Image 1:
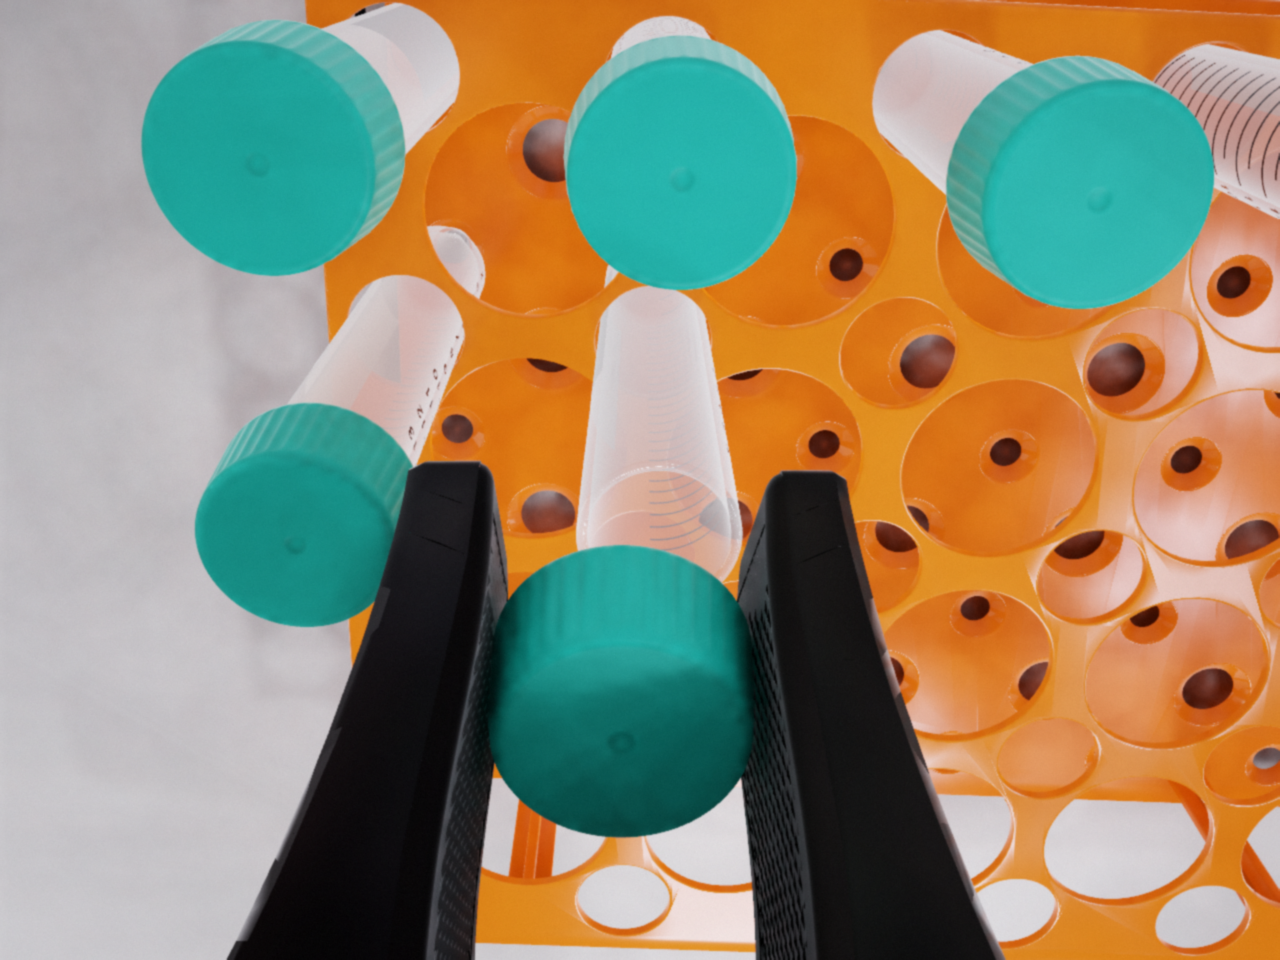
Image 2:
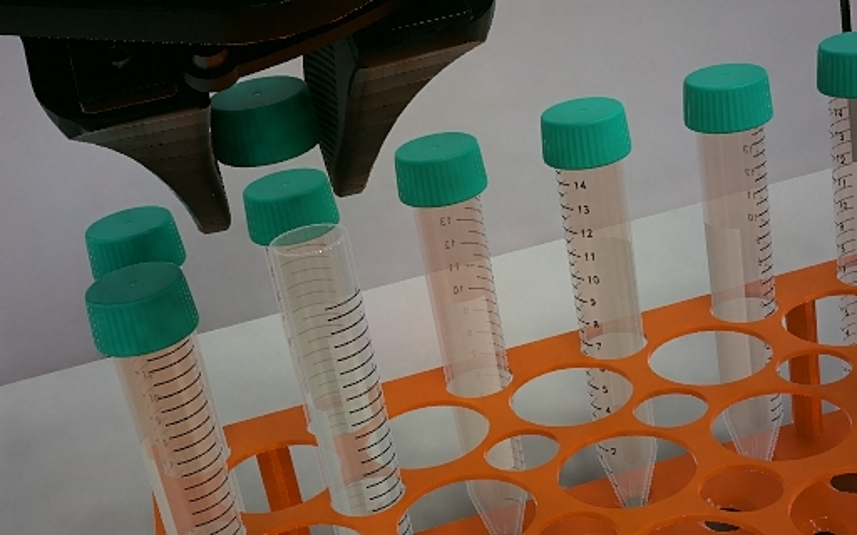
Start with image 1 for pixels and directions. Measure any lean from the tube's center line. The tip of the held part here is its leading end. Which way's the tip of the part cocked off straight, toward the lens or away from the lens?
Toward
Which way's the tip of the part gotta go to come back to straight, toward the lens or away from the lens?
Away
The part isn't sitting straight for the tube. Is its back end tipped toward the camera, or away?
Away
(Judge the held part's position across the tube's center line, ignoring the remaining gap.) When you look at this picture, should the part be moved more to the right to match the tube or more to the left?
right
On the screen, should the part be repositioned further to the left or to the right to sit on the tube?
It should be repositioned further to the right.
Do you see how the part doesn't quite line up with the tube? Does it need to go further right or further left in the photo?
It needs to go further right.
